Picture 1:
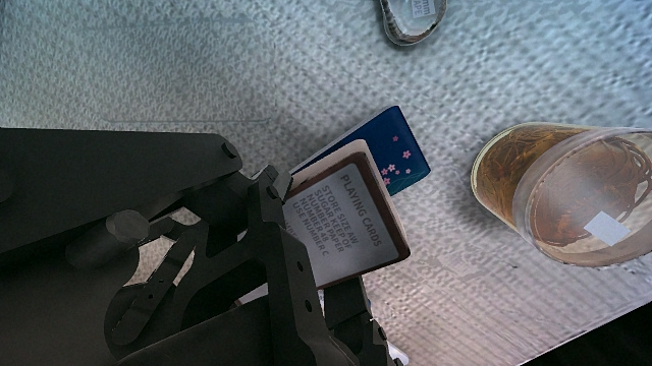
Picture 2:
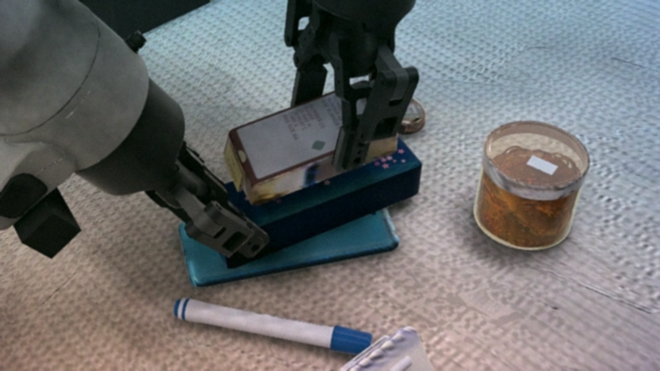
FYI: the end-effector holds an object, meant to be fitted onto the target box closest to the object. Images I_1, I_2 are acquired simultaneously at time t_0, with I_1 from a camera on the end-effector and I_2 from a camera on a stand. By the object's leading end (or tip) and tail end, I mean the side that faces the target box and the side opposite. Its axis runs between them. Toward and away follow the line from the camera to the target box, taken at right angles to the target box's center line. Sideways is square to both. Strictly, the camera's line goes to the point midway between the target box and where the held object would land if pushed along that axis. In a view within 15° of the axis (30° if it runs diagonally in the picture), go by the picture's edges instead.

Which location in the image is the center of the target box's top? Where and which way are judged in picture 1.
(309, 205)
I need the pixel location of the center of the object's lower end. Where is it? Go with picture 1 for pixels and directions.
(300, 226)
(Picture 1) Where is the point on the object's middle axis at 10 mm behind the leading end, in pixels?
(295, 236)
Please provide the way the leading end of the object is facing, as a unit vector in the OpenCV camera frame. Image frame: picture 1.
[0.16, -0.41, 0.90]
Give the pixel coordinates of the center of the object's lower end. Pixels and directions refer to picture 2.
(312, 151)
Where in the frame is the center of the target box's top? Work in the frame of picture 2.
(313, 177)
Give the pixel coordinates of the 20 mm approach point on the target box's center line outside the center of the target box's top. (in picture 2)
(314, 157)
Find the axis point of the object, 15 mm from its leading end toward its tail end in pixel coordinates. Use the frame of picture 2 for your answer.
(311, 137)
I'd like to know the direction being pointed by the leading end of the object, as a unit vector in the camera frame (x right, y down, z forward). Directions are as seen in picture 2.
[0.02, 0.68, 0.74]
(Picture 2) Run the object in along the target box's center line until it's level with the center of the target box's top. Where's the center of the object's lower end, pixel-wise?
(312, 179)
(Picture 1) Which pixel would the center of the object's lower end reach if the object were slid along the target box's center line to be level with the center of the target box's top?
(308, 207)
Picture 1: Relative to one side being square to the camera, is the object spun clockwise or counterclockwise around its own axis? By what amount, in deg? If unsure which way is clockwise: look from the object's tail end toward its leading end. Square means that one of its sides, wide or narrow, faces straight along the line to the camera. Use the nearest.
35° clockwise
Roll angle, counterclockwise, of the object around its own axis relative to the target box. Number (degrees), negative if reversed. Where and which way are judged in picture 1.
-3
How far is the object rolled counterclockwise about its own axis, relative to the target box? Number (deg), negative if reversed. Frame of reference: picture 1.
-3
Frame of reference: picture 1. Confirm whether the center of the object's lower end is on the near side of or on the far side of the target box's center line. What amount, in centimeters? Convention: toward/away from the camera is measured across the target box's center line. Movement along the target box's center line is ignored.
0.2 cm to the far side
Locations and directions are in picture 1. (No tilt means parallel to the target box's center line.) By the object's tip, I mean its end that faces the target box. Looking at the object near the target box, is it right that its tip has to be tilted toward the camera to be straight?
No
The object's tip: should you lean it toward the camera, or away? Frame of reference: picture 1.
away
